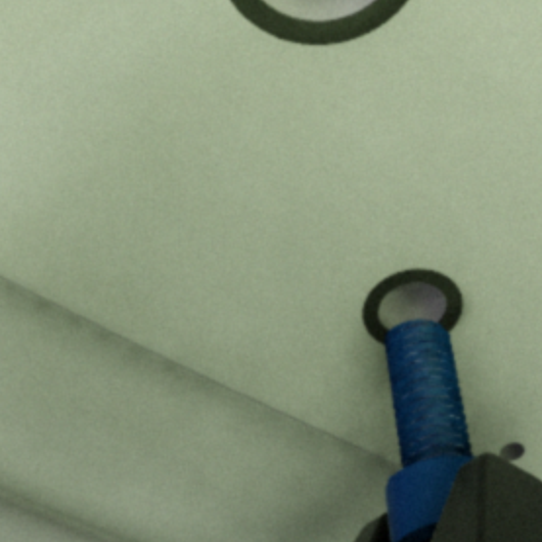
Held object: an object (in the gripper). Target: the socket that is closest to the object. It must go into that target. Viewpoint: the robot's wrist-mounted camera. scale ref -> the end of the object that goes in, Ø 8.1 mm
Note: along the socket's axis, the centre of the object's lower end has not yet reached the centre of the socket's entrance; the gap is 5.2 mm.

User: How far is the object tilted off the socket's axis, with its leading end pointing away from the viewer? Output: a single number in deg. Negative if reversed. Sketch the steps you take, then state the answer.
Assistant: Leading end at [417, 338]
20 mm back along its center line: [440, 479]
If it were straight, that would be at [447, 453]
The difference has a component of 27.4 px away from the viewer
At about 6.04 px/mm, that's 27.4 / 6.04 = 4.5 mm
Its rear end leans asin(4.5 / 20) = 13° that way, so its leading end points toward the viewer
Answer: -13

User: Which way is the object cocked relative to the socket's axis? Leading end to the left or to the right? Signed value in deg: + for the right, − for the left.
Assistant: +4

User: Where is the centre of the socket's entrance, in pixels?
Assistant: [412, 310]

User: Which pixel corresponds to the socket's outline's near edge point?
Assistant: [405, 283]

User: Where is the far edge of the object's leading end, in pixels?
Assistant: [422, 356]

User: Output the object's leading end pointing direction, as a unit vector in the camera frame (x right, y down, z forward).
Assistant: [-0.11, -0.70, 0.71]

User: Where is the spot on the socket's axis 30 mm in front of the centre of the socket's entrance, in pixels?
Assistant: [459, 482]

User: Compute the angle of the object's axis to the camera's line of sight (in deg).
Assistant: 54°

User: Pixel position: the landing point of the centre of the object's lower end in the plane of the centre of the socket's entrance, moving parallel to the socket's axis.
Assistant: [410, 312]
